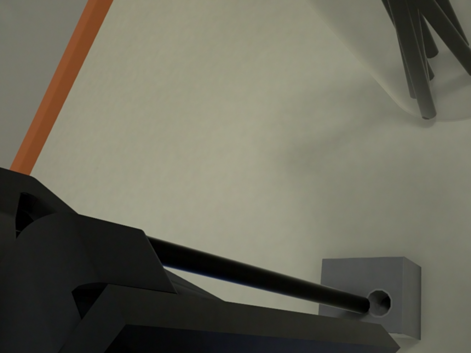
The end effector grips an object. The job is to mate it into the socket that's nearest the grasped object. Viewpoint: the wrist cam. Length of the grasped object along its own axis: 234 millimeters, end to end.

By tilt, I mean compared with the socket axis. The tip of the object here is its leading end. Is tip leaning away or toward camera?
toward
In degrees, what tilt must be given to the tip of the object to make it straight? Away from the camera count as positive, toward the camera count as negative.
+4°
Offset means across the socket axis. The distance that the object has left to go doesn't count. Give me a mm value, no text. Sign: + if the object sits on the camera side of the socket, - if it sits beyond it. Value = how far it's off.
-6
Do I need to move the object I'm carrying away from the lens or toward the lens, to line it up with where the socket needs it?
I need to move it toward the lens.
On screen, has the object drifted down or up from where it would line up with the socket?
Down
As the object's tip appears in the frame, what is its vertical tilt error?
Tip tilted up
